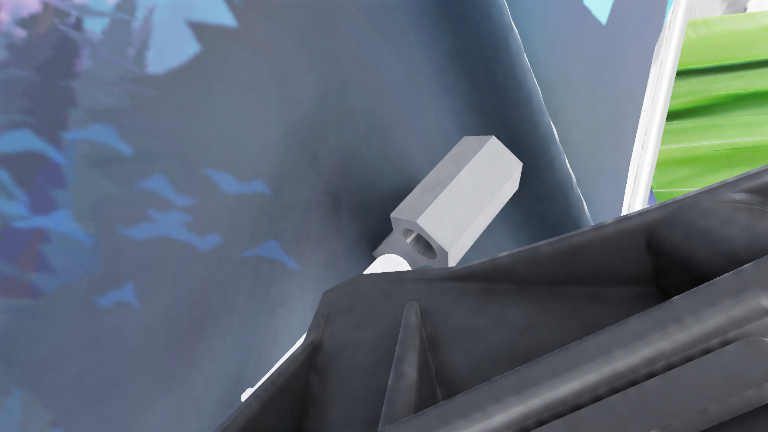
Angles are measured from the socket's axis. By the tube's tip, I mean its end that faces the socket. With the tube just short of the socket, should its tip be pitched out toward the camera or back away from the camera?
Out toward the camera

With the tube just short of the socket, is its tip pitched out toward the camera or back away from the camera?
Back away from the camera

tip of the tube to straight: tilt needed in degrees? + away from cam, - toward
-14.9°
